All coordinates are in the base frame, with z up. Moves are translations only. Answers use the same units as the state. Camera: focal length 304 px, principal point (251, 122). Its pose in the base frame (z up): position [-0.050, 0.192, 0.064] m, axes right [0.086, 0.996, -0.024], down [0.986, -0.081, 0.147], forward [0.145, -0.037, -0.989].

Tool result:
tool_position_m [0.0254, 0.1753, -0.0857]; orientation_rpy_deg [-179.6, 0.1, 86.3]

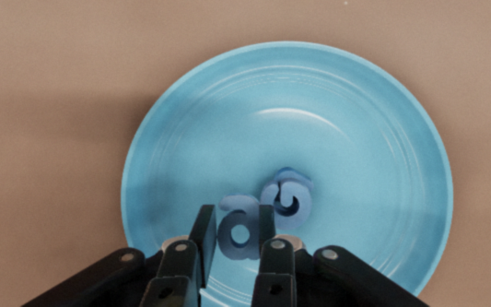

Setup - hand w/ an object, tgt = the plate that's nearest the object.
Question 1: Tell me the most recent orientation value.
[-179.6, 0.1, 86.3]
